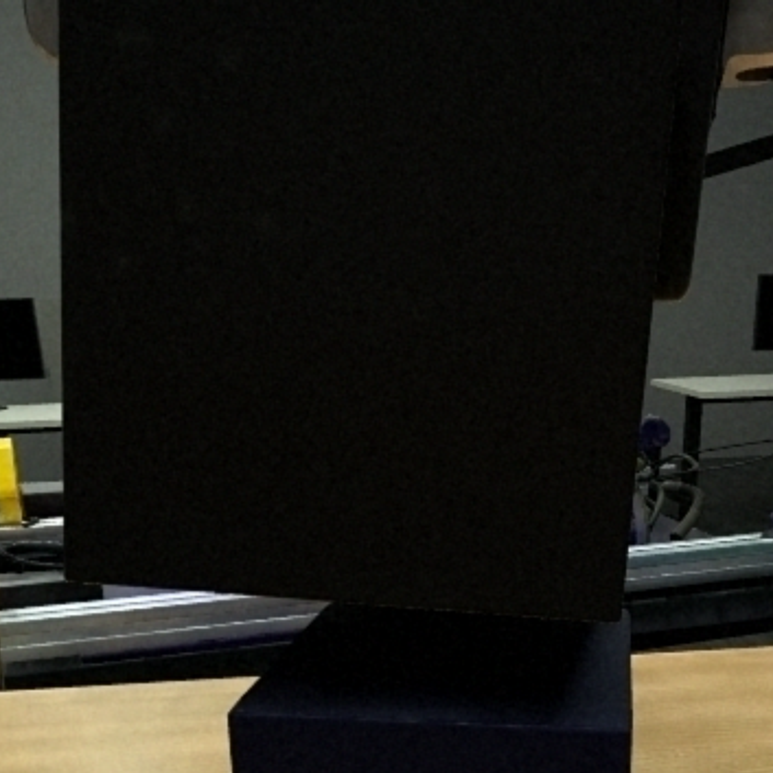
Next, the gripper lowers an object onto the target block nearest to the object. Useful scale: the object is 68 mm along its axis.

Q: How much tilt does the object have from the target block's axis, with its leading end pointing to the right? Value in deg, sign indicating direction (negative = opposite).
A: -5

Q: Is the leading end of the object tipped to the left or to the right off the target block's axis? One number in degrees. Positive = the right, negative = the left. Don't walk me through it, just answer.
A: -5

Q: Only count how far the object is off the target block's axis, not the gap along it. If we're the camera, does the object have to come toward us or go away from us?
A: toward us

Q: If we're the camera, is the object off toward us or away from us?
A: away from us

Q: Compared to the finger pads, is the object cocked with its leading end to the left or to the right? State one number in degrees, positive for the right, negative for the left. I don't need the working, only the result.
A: 0

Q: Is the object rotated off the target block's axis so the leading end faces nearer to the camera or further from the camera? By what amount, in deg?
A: nearer, 9°

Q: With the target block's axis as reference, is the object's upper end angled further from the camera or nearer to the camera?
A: further
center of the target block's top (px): [452, 653]
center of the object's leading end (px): [386, 579]
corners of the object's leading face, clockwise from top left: [61, 582], [243, 551], [612, 577], [621, 625]
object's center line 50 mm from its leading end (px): [404, 209]
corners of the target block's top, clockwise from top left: [326, 600], [632, 607], [636, 730], [220, 712]
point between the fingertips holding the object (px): [412, 339]
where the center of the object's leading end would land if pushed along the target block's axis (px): [388, 637]
